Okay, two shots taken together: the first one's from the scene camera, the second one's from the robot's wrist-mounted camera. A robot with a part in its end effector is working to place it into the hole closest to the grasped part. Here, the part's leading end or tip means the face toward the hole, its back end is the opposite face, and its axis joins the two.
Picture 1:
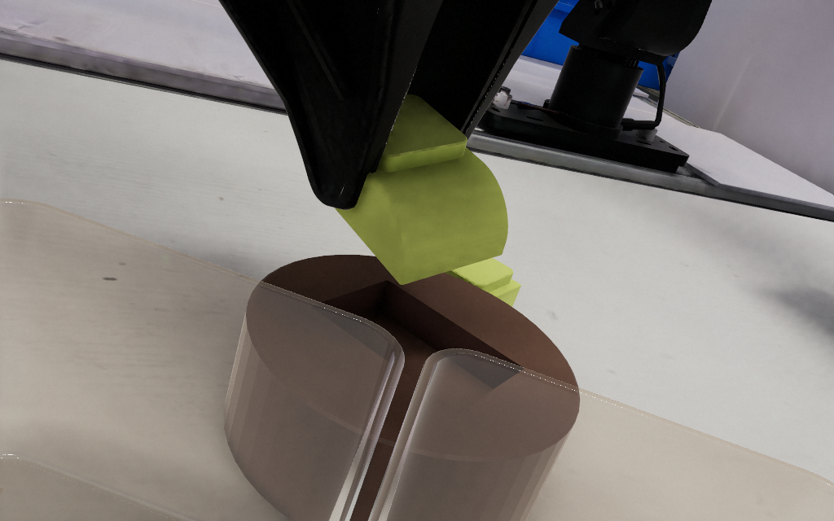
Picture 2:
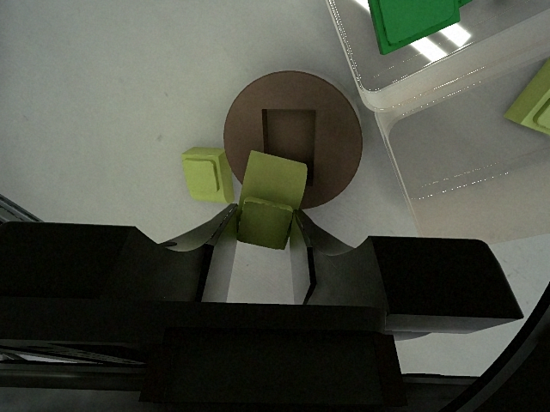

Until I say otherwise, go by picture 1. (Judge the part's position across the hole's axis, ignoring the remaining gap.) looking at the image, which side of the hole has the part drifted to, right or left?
left
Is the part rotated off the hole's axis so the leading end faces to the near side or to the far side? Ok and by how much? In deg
14° to the far side
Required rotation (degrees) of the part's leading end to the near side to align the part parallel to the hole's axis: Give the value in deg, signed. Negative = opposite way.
14
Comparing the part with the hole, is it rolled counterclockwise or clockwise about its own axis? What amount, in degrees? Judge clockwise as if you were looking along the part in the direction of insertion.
16° clockwise
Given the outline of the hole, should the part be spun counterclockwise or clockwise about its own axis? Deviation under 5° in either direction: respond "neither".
counterclockwise
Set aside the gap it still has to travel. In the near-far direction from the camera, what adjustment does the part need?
Move it nearer the camera.
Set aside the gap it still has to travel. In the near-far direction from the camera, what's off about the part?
It's too far from the camera.
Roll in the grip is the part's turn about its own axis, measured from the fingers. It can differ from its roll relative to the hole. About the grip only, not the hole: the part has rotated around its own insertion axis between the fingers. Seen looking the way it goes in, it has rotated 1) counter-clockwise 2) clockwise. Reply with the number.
2
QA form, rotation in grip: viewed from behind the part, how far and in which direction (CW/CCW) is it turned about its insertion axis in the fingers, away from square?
12° CW
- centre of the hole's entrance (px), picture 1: (418, 337)
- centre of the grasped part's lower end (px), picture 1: (402, 215)
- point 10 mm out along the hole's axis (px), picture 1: (429, 305)
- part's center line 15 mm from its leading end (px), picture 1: (412, 168)
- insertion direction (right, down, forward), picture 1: [-0.29, 0.86, 0.41]
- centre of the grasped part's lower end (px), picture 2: (268, 194)
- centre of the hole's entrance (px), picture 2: (288, 149)
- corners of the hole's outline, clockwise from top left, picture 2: (261, 108), (316, 109), (312, 186), (265, 182)
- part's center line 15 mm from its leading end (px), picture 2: (268, 206)
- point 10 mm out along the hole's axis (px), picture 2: (285, 154)
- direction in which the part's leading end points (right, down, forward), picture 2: [0.01, -0.46, 0.89]
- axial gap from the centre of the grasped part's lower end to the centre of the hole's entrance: 25 mm
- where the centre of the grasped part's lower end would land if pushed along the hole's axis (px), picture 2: (278, 177)
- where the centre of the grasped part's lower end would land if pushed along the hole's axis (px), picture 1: (378, 294)
